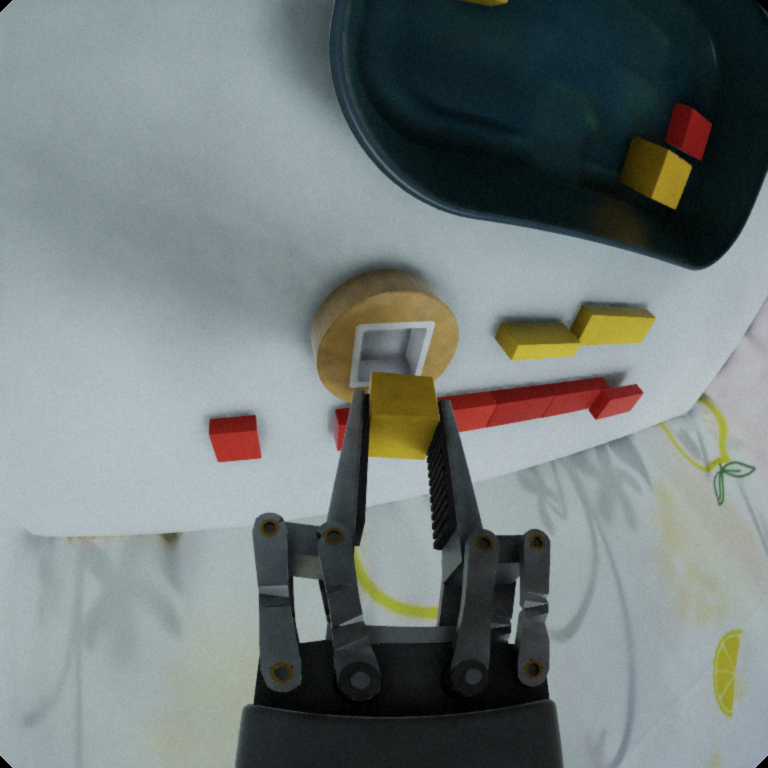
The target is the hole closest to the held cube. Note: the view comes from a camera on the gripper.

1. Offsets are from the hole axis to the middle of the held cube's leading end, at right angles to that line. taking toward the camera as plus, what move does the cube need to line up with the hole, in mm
+10 mm
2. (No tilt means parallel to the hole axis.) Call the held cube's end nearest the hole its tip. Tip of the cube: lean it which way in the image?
Left
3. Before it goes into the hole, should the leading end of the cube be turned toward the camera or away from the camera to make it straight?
toward
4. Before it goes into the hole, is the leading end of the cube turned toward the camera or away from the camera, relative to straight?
away
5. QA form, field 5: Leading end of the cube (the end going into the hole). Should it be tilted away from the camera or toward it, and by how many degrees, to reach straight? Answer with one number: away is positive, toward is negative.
-8.1°
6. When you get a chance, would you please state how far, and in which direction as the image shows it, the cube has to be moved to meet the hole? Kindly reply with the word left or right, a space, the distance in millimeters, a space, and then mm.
right 5 mm
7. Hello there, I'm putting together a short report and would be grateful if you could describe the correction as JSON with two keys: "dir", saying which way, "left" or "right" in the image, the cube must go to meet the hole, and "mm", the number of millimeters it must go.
{"dir": "right", "mm": 5}
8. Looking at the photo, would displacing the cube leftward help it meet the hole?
No
